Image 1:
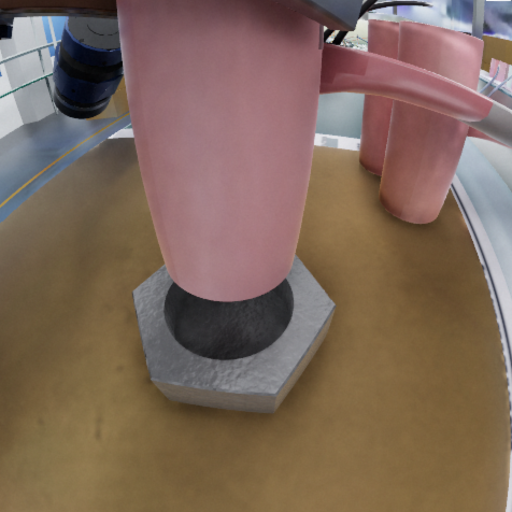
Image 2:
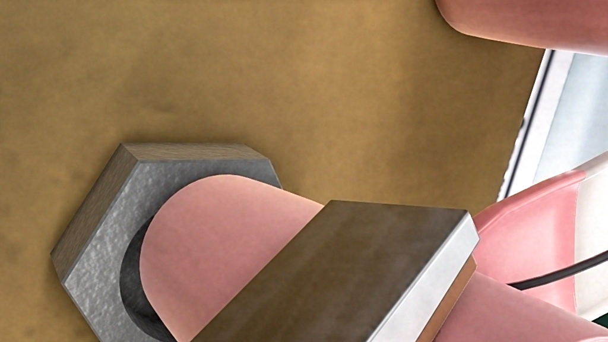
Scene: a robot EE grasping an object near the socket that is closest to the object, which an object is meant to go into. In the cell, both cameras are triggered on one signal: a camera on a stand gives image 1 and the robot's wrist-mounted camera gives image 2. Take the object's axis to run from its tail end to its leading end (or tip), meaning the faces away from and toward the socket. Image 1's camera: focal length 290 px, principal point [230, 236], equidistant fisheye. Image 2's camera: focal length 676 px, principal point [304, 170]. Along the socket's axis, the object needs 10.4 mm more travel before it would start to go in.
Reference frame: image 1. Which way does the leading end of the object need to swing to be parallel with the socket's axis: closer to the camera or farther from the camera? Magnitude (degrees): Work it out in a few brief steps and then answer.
If it were straight, the object would be seen about 45° from end-on
It's seen about 48° from end-on
Its tail end leans 48 - 45 = 3° farther from the camera, so its leading end points closer to the camera
So: 3° farther
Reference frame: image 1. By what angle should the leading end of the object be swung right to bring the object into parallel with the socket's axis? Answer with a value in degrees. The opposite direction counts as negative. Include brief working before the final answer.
Leading end at [229, 253]
50 mm back along its center line: [222, 63]
If it were straight, that would be at [204, 65]
The difference has a component of 18.3 px right
At about 5.15 px/mm, that's 18.3 / 5.15 = 3.6 mm
Its tail end leans asin(3.6 / 50) = 4° that way, so its leading end points left
So: 4
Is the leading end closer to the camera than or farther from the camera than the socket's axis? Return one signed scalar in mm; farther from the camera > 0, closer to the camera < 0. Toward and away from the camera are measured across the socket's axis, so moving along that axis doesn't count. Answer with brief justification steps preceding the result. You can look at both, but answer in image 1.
Image 1: leading end at [229, 253], socket at [227, 300]
Image 2: leading end at [218, 253], socket at [200, 271]
Let g be the gap along the axis, d the offset away from image 1's camera, and s the offset to the right in image 1
s ≈ 2.3 mm
In image 1 it looks 12.7 mm out along the axis: 0.59 g + 0.8 d - 0.02 s = 12.7
In image 2 it looks -0.5 mm out along the axis: 0.49 g - 0.79 d + 0.36 s = -0.5
Solving: g = 10.5 mm, d = 8.2 mm
So: 8.2
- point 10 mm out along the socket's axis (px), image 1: [224, 277]
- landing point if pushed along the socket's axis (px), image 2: [202, 237]
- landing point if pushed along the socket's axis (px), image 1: [232, 277]
